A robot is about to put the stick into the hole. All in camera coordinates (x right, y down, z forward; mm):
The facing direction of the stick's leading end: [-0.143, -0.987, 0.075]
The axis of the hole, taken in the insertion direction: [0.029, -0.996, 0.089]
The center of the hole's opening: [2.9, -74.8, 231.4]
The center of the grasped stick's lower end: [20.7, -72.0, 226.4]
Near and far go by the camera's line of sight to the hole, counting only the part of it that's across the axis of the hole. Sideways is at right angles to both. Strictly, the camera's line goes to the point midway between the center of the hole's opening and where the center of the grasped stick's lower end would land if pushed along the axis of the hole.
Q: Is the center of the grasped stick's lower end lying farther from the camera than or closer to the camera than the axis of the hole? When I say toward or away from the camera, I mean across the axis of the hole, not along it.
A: Closer
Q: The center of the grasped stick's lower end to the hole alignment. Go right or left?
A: Left
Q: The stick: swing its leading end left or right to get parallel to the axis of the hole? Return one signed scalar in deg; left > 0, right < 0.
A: -10
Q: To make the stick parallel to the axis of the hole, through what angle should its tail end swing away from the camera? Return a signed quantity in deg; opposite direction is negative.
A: -1
